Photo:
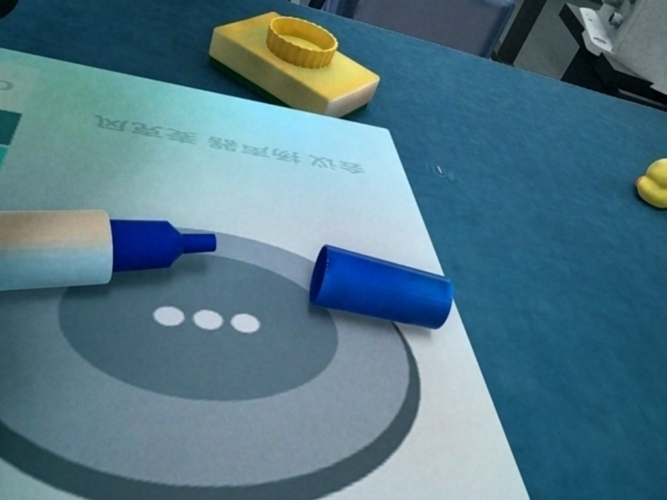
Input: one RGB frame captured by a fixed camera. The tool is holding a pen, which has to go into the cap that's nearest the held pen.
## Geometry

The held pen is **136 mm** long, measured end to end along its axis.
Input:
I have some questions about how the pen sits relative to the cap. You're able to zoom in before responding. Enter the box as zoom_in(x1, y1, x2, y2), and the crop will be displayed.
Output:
zoom_in(80, 110, 400, 430)
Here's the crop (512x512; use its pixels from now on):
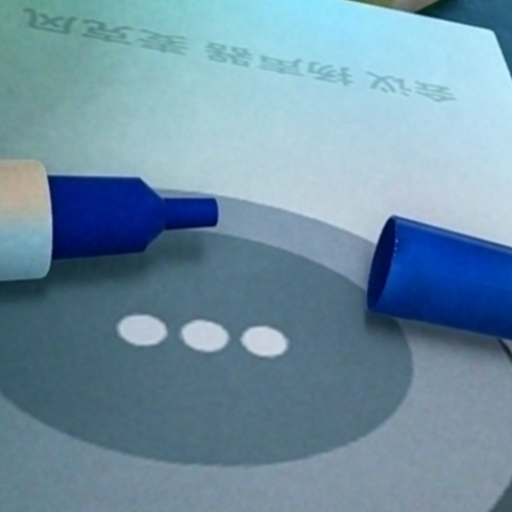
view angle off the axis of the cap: 79 degrees
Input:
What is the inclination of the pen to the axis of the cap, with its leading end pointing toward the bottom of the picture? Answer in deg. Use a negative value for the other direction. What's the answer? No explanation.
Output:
-15
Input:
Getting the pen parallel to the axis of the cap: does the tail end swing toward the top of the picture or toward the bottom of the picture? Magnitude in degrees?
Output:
up, 15 degrees
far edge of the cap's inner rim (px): (372, 260)
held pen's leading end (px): (213, 212)
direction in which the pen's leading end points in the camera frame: [0.88, -0.04, 0.47]
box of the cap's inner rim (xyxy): [367, 218, 395, 308]
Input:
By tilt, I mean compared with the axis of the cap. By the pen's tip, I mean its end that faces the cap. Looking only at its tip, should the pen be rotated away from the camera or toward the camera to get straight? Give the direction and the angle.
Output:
Toward the camera, 16°
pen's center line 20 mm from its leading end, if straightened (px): (63, 176)
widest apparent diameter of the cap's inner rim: 93 px
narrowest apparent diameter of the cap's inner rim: 18 px
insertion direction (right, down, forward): [0.95, 0.23, 0.21]
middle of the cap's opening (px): (381, 263)
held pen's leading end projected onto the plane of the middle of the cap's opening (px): (385, 253)
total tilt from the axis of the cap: 22 degrees
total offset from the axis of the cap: 2 mm
